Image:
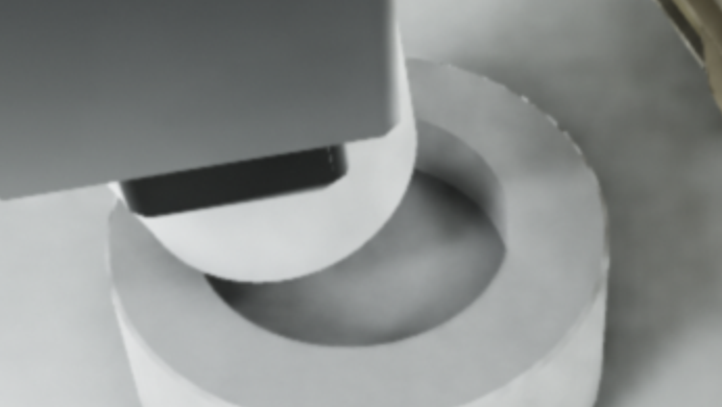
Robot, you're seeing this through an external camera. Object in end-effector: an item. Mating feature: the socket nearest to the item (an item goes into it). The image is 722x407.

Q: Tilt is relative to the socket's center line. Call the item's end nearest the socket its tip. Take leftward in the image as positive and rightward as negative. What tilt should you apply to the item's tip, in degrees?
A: 10°
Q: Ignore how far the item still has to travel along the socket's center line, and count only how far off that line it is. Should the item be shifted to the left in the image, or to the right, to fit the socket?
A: It should be shifted to the right.
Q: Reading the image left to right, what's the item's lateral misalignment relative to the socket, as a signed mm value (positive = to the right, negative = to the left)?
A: -8.4 mm
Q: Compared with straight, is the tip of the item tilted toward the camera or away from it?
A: The tip is tilted 11° away from the camera.
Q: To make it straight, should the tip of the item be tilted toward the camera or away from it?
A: The tip should be tilted 11° toward the camera.
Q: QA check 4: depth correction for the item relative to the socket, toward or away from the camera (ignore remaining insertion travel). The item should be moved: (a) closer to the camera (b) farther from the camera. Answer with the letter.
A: a
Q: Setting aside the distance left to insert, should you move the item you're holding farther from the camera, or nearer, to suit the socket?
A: Nearer
